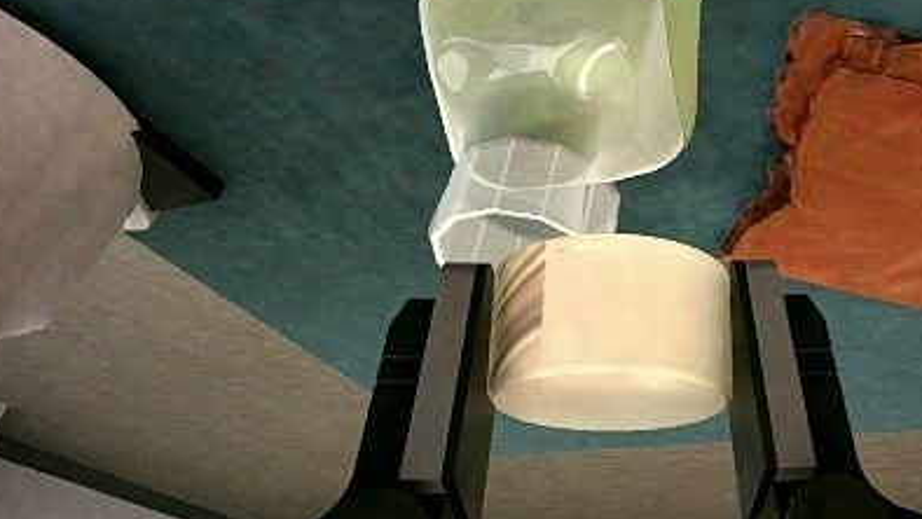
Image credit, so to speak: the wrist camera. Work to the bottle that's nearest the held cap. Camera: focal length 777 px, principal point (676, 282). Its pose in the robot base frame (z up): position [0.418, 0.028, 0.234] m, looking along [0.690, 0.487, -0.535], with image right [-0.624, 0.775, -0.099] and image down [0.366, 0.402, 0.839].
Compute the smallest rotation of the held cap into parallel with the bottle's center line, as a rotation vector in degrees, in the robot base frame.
[11, -3, 0]
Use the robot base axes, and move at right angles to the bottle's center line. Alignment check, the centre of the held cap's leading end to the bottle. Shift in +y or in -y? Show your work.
Move right ≈ -16.4 mm, along [-0.43, 0.90, 0.00]
Move away from the camera ≈ 15.2 mm, along [0.90, 0.43, 0.00]
y: -16.4 × 0.9 + 15.2 × 0.43 = -8.2 mm
Answer: -y
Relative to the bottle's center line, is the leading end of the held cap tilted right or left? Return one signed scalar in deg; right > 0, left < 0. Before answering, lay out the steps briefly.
Leading end at (613, 286)
20 mm back along its center line: (611, 405)
If it were straight, that would be at (594, 398)
The difference has a component of 18.9 px right
At about 6.54 px/mm, that's 18.9 / 6.54 = 2.9 mm
Its rear end leans asin(2.9 / 20) = 8° that way, so its leading end points left
Answer: -8
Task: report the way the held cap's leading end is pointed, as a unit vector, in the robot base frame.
[-0.06, -0.19, -0.98]
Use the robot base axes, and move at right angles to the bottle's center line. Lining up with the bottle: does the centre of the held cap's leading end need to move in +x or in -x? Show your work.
Move right ≈ -16.4 mm, along [-0.43, 0.90, 0.00]
Move away from the camera ≈ 15.2 mm, along [0.90, 0.43, 0.00]
x: -16.4 × -0.43 + 15.2 × 0.9 = 20.7 mm
Answer: +x
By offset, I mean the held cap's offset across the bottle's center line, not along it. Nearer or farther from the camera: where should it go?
farther
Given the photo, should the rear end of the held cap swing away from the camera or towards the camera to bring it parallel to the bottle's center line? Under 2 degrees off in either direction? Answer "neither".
Towards
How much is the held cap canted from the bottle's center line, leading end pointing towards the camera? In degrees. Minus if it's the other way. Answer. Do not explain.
8
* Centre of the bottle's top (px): (520, 263)
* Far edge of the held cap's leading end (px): (597, 326)
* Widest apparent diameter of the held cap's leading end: 237 px
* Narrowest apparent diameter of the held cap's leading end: 93 px
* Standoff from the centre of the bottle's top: 10.1 mm
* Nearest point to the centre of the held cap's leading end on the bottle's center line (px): (509, 310)
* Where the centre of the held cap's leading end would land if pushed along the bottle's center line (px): (621, 237)
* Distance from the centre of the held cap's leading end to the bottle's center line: 22.4 mm
